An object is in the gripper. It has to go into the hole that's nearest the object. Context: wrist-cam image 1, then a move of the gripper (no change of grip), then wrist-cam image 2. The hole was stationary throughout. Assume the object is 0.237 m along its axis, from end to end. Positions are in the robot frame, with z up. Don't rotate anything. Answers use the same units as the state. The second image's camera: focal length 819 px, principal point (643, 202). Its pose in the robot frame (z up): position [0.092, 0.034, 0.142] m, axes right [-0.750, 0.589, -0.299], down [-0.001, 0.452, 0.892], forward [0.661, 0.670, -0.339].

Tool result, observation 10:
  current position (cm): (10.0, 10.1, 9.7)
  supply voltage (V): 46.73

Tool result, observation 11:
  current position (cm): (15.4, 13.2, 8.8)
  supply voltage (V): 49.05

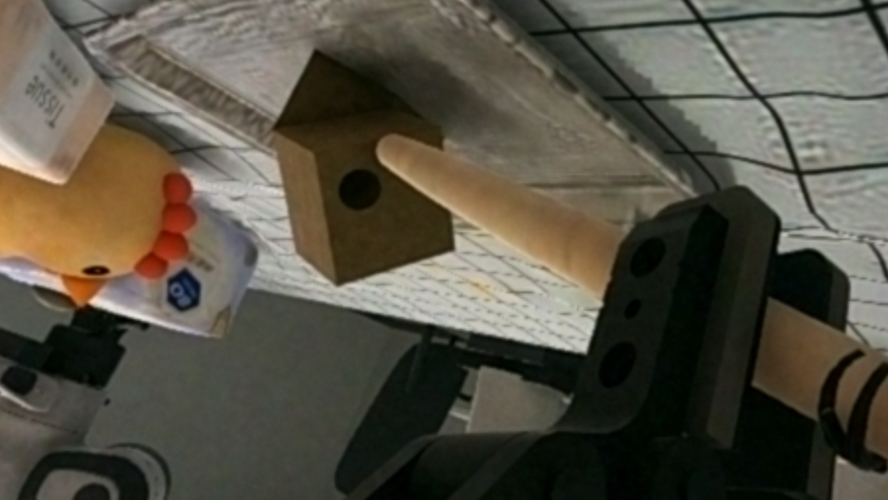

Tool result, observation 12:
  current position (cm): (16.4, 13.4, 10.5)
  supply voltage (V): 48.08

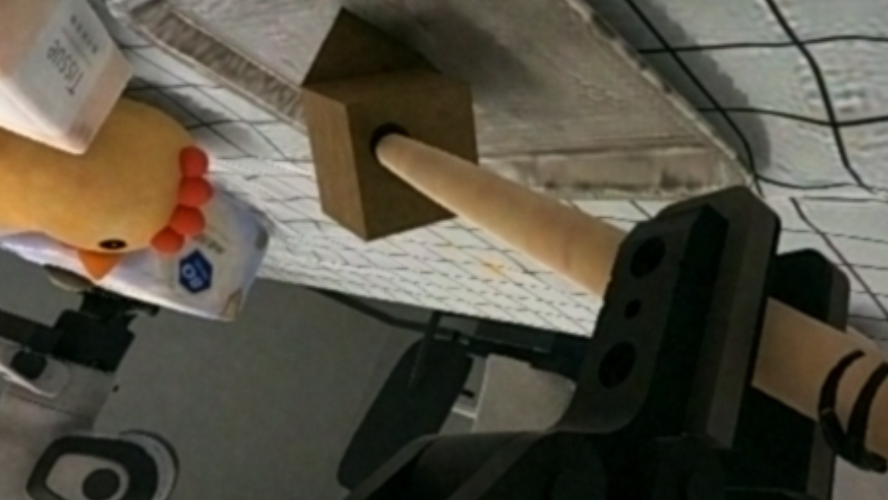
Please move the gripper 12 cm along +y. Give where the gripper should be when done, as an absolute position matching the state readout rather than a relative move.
(16.4, 25.4, 10.5)
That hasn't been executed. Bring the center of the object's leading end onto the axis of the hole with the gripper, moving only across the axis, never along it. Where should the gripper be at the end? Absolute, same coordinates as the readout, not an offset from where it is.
(16.4, 13.4, 10.3)
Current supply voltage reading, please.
48.08 V
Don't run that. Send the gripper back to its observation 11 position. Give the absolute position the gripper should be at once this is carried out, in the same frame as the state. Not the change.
(15.4, 13.2, 8.8)
